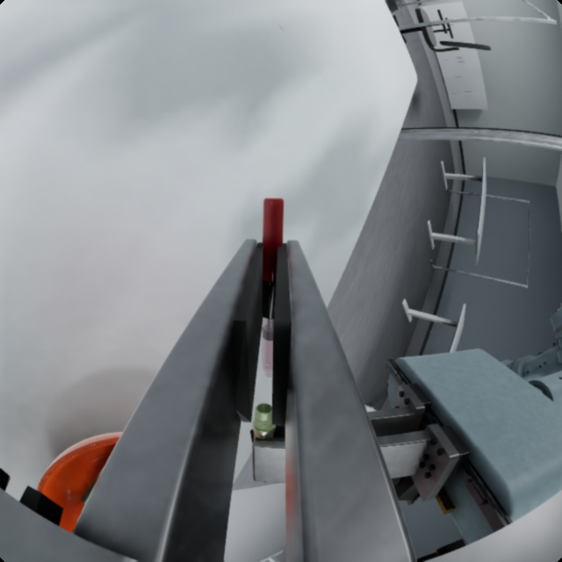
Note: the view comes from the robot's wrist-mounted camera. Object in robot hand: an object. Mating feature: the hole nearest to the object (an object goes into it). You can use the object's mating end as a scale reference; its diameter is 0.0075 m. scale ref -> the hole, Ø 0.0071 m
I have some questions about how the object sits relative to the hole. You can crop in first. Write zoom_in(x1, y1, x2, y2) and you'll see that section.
zoom_in(210, 310, 360, 460)
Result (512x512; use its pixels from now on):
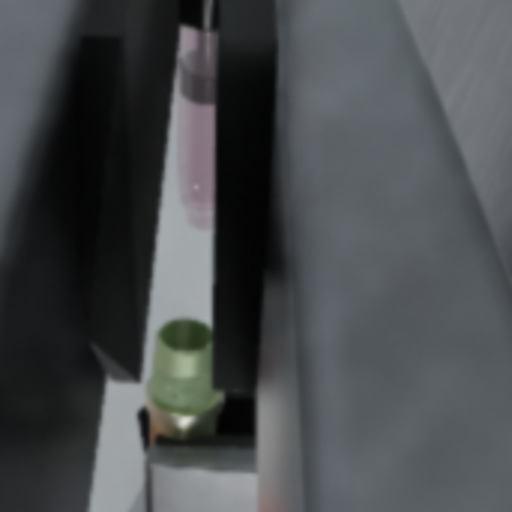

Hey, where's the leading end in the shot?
[206, 215]

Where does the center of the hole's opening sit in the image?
[185, 335]

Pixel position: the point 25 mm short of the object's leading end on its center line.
[208, 48]

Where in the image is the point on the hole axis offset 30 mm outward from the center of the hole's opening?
[191, 144]

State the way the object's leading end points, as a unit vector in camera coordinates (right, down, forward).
[-0.03, 0.92, 0.40]

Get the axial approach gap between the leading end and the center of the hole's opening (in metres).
0.021 m

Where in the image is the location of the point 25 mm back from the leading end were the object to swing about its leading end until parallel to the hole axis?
[215, 29]

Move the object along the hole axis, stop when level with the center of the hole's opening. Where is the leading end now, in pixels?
[201, 341]

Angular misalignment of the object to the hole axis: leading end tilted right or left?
Right

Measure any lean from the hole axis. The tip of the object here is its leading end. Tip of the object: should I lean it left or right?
Left.

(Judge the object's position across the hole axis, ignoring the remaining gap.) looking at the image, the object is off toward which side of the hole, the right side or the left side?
the right side

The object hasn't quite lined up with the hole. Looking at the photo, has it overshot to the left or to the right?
It has overshot to the right.

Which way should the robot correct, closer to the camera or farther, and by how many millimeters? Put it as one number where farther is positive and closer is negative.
+1 mm

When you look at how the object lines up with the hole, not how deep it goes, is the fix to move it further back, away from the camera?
Yes

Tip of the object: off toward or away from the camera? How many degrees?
Away, 11°

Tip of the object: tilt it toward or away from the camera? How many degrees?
Toward, 11°
